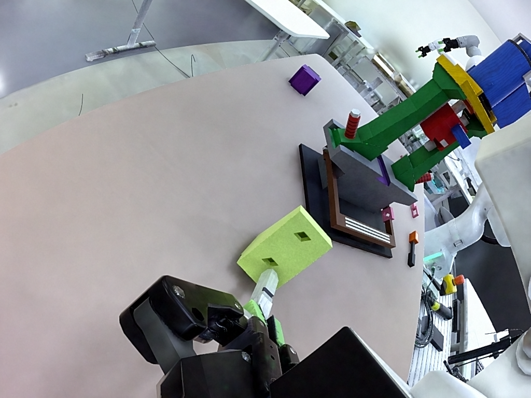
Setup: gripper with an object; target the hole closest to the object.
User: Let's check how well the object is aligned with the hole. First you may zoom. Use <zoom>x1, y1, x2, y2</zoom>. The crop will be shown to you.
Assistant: <zoom>230, 240, 330, 340</zoom>
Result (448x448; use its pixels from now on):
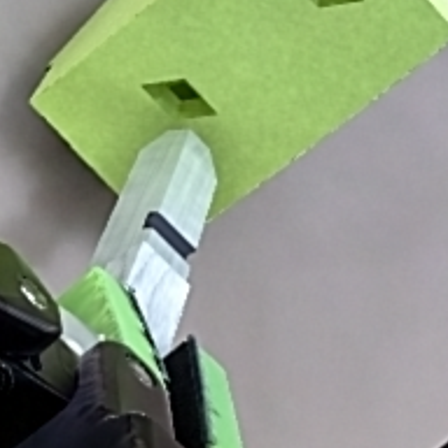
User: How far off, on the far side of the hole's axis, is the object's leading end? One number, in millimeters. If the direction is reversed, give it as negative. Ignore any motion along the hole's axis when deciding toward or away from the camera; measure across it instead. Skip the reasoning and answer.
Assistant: 5.7
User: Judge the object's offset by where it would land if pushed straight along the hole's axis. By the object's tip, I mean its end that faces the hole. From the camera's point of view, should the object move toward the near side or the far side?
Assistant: Toward the near side.
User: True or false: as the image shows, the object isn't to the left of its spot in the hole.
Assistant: True
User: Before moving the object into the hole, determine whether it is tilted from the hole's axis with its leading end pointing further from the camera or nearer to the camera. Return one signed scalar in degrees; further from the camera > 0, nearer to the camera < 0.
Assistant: -3
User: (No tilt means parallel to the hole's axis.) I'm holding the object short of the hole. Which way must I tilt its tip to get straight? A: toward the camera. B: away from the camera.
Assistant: B
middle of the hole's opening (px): [179, 99]
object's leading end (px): [188, 139]
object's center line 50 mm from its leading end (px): [140, 267]
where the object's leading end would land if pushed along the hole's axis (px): [192, 128]
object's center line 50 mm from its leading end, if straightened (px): [150, 259]
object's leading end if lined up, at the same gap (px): [175, 110]
